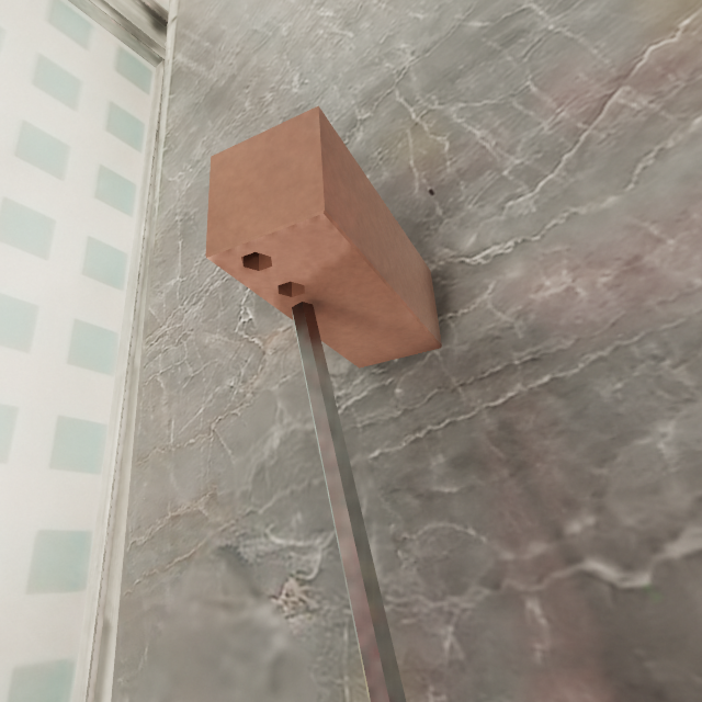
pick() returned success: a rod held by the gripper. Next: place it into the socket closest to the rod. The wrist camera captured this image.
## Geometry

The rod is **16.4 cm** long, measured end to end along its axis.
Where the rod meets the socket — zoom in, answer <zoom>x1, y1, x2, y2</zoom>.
<zoom>220, 250, 410, 440</zoom>
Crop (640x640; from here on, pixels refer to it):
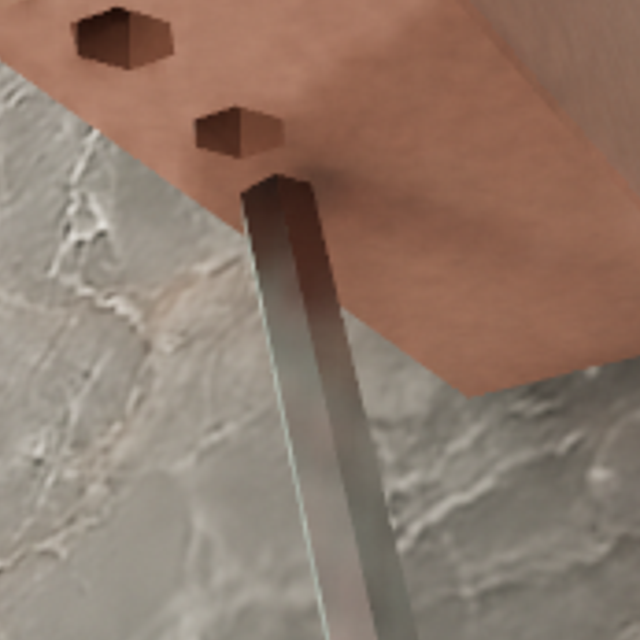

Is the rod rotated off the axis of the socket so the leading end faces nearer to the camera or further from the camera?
further

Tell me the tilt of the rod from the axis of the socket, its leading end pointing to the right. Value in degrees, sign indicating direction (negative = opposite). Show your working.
Leading end at (276, 202)
20 mm back along its center line: (332, 455)
If it were straight, that would be at (287, 501)
The difference has a component of 44.7 px to the right
At about 17.37 px/mm, that's 44.7 / 17.37 = 2.6 mm
Its tail end leans asin(2.6 / 20) = 7° that way, so its leading end points to the left
Final answer: -7

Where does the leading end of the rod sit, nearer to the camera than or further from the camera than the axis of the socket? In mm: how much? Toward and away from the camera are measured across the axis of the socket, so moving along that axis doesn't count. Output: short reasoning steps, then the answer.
Leading end at (276, 202), socket at (238, 133)
Gap along the axis ≈ 3.0 mm
Pushed straight in, it lands at (275, 160)
Its miss has a component of 28.1 px further from the camera
Scale that way ≈ 8.04 px/mm
Offset = 28.1 / 8.04 = 3.5 mm
Final answer: 3.5 mm further

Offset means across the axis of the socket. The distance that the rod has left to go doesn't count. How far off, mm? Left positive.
-2.2 mm
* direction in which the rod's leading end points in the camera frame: [-0.21, -0.76, 0.61]
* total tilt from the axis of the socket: 17 degrees
